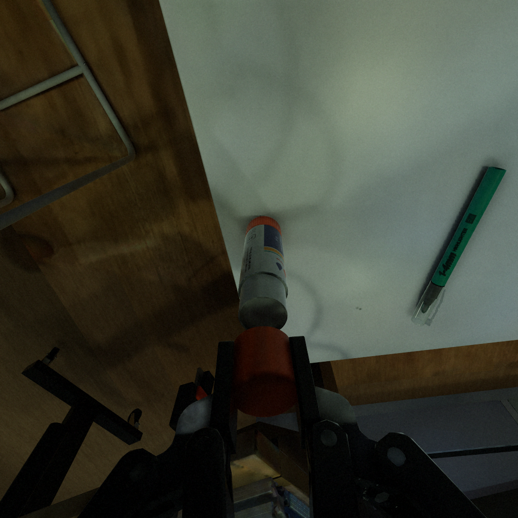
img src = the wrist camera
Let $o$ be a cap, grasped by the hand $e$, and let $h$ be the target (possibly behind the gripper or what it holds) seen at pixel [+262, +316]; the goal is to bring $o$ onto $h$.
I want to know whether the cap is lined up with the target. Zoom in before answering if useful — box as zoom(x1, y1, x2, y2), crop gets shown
zoom(180, 280, 330, 430)
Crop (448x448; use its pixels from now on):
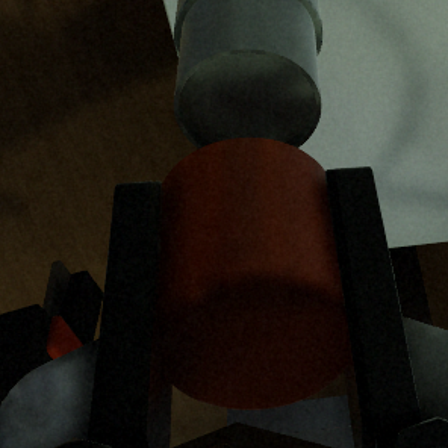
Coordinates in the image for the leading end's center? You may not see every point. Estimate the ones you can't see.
x=246, y=204
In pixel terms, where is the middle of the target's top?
x=247, y=108
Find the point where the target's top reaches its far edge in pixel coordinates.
x=246, y=163
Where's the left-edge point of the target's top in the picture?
x=173, y=107
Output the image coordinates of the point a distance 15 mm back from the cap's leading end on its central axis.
x=251, y=284
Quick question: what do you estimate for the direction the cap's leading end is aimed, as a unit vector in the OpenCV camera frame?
[-0.03, -0.47, 0.88]
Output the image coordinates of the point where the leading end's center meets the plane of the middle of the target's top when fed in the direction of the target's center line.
x=246, y=149
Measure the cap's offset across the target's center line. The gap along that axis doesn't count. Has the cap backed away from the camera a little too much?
Yes
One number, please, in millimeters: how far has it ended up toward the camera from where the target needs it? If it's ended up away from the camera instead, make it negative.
-8.8 mm
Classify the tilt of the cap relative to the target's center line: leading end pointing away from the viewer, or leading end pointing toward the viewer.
Away
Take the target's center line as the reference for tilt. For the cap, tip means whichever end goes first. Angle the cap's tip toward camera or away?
toward
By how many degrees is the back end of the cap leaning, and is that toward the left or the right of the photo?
3°, toward the right.
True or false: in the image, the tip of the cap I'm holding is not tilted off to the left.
False
